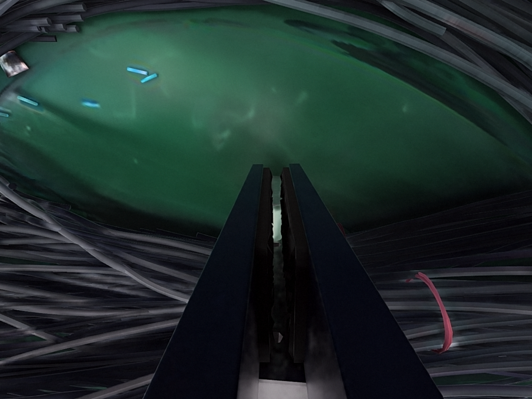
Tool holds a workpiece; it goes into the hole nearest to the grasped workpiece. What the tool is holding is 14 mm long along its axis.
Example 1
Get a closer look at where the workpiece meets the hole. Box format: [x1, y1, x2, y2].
[220, 170, 320, 270]
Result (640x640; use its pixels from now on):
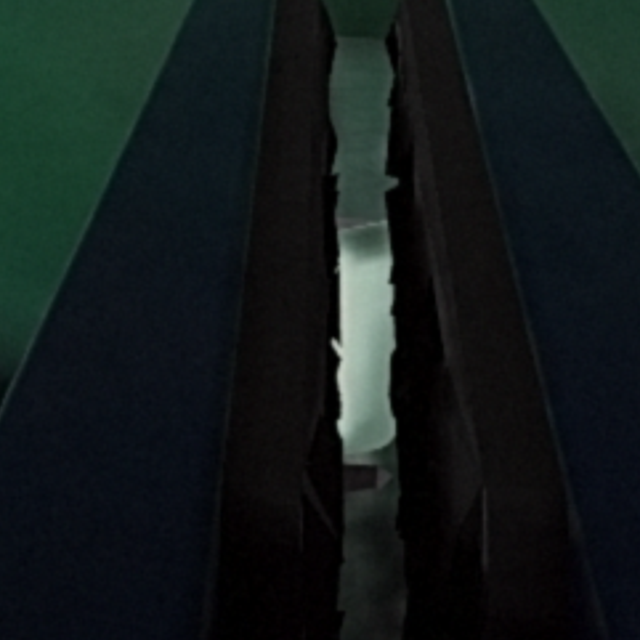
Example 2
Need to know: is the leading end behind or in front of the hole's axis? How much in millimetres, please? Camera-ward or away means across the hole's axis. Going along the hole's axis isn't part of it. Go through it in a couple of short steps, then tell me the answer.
Leading end at (359, 459), hole at (347, 477)
Gap along the axis ≈ 0.1 mm
Pushed straight in, it lands at (359, 460)
Its miss has a component of 17.4 px away from the viewer
Scale that way ≈ 8.59 px/mm
Offset = 17.4 / 8.59 = 2.0 mm
=> Behind, 2.0 mm
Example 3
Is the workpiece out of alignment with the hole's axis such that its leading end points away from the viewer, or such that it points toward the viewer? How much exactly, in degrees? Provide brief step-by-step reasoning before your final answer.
Leading end at (359, 459)
10 mm back along its center line: (361, 295)
If it were straight, that would be at (371, 296)
The difference has a component of 0.0 px away from the viewer
At about 7.04 px/mm, that's 0.0 / 7.04 = 0.0 mm
Its tail end leans asin(0.0 / 10) = 0° that way
=> 0 deg
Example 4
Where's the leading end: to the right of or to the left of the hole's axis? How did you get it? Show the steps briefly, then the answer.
Leading end at (359, 459), hole at (347, 477)
Gap along the axis ≈ 0.1 mm
Pushed straight in, it lands at (359, 460)
Its miss has a component of 11.1 px to the right
Scale that way ≈ 17.84 px/mm
Offset = 11.1 / 17.84 = 0.6 mm
=> Right
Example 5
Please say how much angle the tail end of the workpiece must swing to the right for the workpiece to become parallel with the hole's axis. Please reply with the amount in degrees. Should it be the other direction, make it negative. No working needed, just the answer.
+3
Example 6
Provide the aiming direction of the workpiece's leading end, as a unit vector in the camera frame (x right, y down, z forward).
[0.00, 0.95, 0.32]
